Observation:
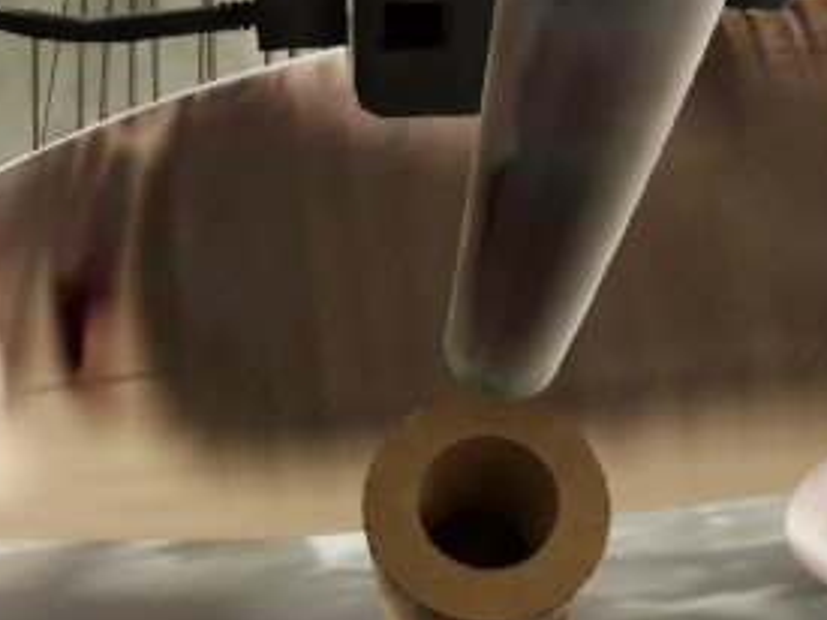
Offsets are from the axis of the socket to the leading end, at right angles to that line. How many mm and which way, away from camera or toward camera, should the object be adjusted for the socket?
14 mm toward the camera.
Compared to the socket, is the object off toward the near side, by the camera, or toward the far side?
Toward the far side, 14 mm.
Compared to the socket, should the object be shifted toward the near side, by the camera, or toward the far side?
Toward the near side, 14 mm.
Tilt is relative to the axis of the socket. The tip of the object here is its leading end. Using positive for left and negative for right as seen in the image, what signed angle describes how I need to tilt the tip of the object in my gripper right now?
-6°
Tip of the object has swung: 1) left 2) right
1
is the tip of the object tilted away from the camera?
no
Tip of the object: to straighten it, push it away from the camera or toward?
Away
